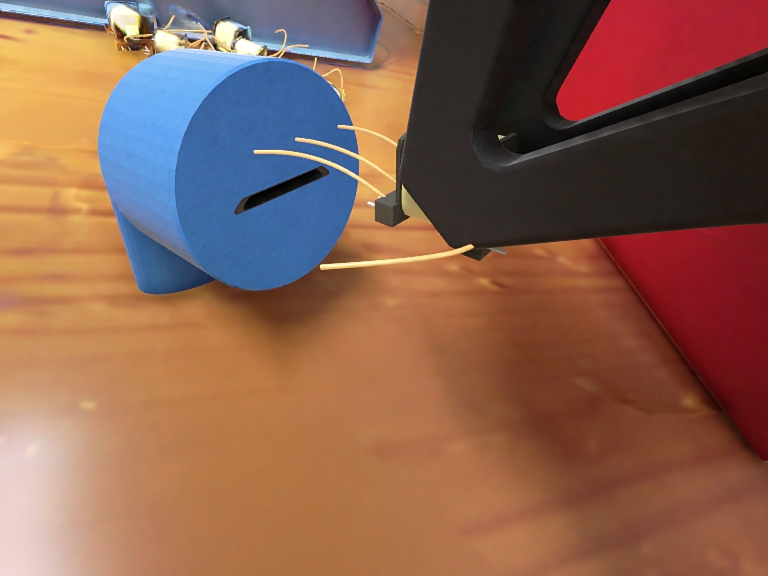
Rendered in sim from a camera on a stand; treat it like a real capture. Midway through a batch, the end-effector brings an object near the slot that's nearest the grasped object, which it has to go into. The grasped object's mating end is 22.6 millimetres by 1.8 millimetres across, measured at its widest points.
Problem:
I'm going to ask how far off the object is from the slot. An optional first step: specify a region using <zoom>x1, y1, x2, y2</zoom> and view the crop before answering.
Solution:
<zoom>130, 0, 440, 310</zoom>
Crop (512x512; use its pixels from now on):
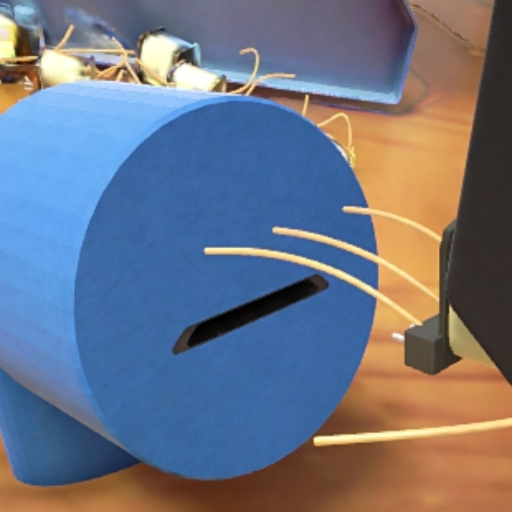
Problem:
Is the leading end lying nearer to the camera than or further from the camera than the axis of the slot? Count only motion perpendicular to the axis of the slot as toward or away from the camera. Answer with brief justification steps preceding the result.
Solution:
Leading end at (280, 227), slot at (256, 309)
Gap along the axis ≈ 7.1 mm
Pushed straight in, it lands at (243, 217)
Its miss has a component of 33.5 px nearer to the camera
Scale that way ≈ 6.03 px/mm
Offset = 33.5 / 6.03 = 5.6 mm
So: Nearer
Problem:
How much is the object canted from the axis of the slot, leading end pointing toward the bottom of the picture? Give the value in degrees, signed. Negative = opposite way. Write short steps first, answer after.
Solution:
Leading end at (280, 227)
20 mm back along its center line: (404, 261)
If it were straight, that would be at (405, 259)
The difference has a component of 2.8 px toward the bottom of the picture
At about 9.71 px/mm, that's 2.8 / 9.71 = 0.3 mm
Its rear end leans asin(0.3 / 20) = 1° that way, so its leading end points toward the top of the picture
So: -1
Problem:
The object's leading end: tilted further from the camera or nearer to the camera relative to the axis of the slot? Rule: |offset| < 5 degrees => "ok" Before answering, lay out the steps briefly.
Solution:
Leading end at (280, 227)
20 mm back along its center line: (404, 261)
If it were straight, that would be at (405, 259)
The difference has a component of 0.7 px nearer to the camera
At about 5.84 px/mm, that's 0.7 / 5.84 = 0.1 mm
Its rear end leans asin(0.1 / 20) = 0° that way
So: ok
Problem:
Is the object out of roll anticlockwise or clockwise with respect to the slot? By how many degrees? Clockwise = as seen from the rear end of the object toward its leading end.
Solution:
Clockwise, 1 degree
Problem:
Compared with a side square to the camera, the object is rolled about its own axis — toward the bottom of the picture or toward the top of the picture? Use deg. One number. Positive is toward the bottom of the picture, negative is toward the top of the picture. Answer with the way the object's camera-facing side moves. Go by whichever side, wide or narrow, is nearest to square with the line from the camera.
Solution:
24
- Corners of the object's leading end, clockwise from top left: (206, 245), (342, 204), (343, 212), (208, 253)
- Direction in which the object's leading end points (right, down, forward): [-0.77, -0.38, 0.51]
